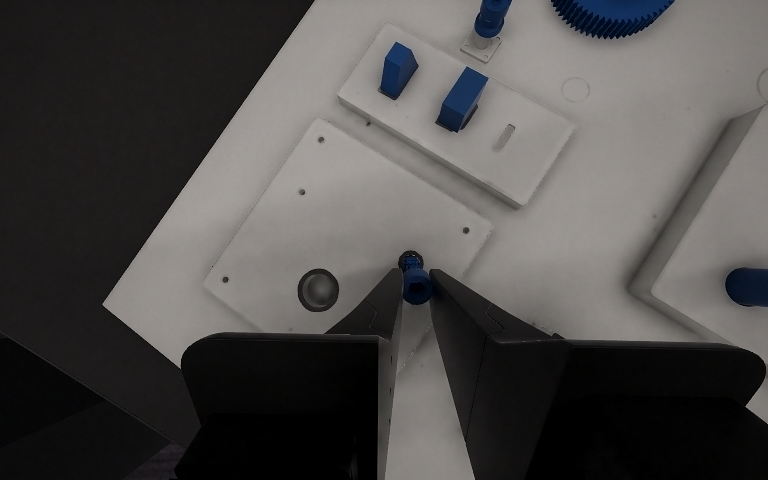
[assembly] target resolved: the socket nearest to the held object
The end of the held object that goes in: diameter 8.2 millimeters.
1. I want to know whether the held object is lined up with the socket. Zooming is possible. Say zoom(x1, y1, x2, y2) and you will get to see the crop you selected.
zoom(370, 190, 470, 290)
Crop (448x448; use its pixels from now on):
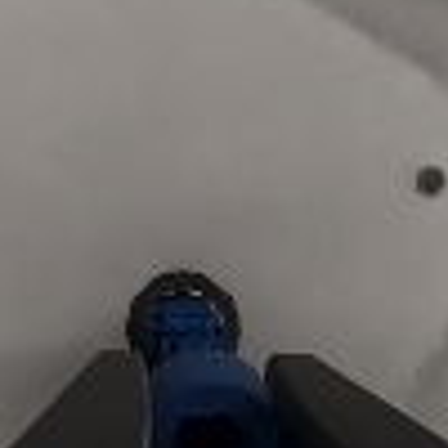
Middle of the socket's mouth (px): x=183, y=328
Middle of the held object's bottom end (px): x=184, y=331
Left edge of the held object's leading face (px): x=146, y=332
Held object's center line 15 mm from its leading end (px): x=196, y=386
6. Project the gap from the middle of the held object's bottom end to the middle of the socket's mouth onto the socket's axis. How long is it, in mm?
Hard to tell when looking along the axis: roughly 0 to 8 mm. A look from the side would settle it.
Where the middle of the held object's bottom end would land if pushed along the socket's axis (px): x=183, y=331
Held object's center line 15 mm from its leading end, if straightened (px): x=187, y=331
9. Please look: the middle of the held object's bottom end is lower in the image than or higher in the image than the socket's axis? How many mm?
0.4 mm lower
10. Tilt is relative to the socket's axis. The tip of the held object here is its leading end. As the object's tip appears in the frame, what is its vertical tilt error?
Tip tilted up
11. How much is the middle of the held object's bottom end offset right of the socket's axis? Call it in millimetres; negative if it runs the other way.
0.0
